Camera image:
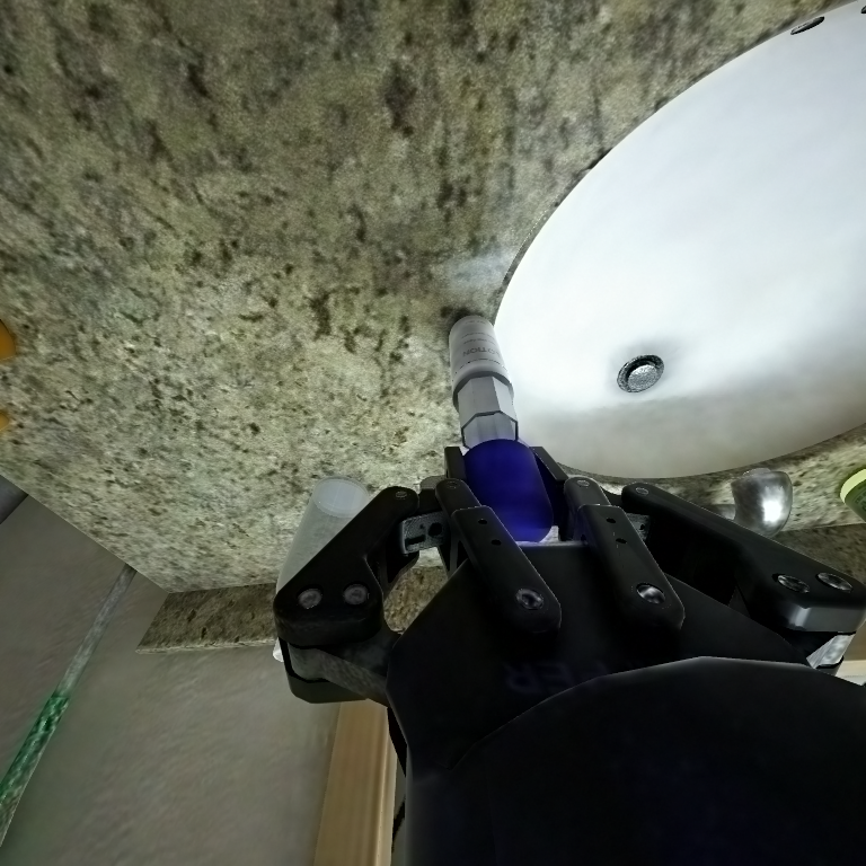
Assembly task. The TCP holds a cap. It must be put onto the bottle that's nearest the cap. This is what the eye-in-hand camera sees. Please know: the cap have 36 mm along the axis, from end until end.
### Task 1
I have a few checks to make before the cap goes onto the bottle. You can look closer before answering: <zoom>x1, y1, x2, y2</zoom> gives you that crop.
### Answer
<zoom>400, 340, 610, 550</zoom>
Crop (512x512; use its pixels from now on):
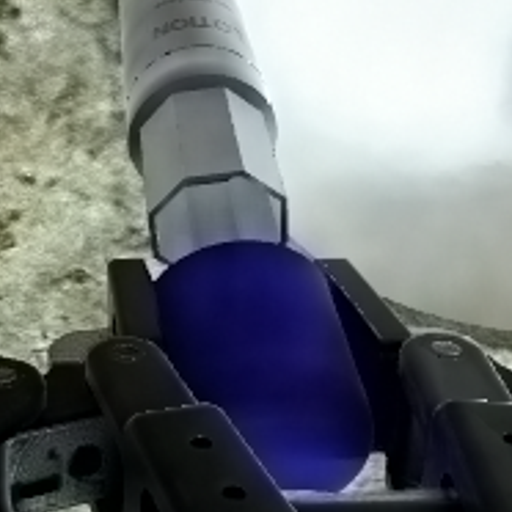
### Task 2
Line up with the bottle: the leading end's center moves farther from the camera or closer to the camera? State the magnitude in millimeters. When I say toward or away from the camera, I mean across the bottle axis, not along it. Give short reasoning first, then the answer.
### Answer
Leading end at (234, 312), bottle at (218, 229)
Gap along the axis ≈ 19.5 mm
Pushed straight on, it lands at (221, 246)
Its miss has a component of 17.1 px farther from the camera
Scale that way ≈ 3.62 px/mm
Offset = 17.1 / 3.62 = 4.7 mm
So: closer, 4.7 mm
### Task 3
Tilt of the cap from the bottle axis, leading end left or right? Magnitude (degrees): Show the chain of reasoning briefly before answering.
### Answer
Leading end at (234, 312)
30 mm back along its center line: (264, 440)
If it were straight, that would be at (260, 442)
The difference has a component of 4.0 px right
At about 6.17 px/mm, that's 4.0 / 6.17 = 0.6 mm
Its rear end leans asin(0.6 / 30) = 1° that way, so its leading end points left
So: left, 1 degree
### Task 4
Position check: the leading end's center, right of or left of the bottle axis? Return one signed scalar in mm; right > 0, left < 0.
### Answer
0.0
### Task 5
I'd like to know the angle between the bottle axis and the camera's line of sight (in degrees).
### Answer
40 degrees
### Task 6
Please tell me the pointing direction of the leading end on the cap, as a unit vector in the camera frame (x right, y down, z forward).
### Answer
[-0.01, -0.62, 0.78]
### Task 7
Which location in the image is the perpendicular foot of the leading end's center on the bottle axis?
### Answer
(231, 295)
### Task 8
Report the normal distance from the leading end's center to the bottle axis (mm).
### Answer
4.7 mm
